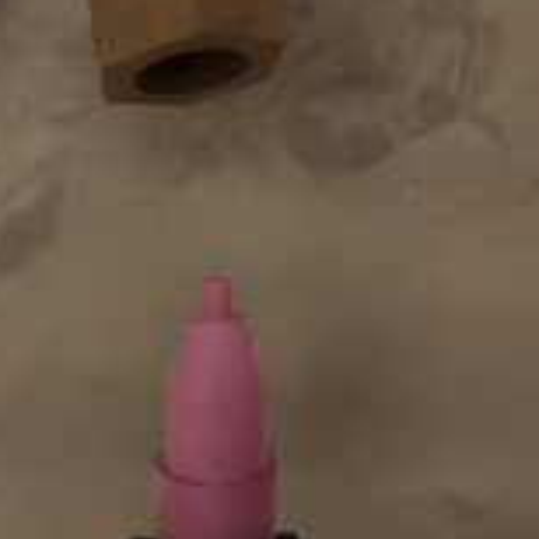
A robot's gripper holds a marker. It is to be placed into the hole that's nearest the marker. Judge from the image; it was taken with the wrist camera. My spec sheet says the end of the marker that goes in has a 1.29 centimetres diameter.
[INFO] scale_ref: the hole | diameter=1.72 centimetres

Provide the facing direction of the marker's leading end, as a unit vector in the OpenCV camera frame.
[0.00, -0.99, -0.12]
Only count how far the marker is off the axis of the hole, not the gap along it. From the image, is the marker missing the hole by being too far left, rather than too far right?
Yes
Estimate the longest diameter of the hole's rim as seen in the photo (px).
119 px
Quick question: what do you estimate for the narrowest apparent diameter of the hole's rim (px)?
41 px
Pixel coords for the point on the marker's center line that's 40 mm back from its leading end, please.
(216,510)
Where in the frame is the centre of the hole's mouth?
(192,73)
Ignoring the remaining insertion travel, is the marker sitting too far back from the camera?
Yes.
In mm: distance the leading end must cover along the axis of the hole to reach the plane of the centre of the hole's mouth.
27.8 mm
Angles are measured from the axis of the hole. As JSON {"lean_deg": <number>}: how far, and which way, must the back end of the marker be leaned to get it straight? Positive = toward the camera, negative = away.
{"lean_deg": 15.2}
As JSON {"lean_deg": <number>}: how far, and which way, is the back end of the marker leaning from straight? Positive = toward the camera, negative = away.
{"lean_deg": -15.2}
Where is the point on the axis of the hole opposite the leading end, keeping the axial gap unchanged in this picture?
(227,262)
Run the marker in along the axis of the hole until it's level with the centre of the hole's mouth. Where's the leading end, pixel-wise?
(184,102)
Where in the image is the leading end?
(216,273)
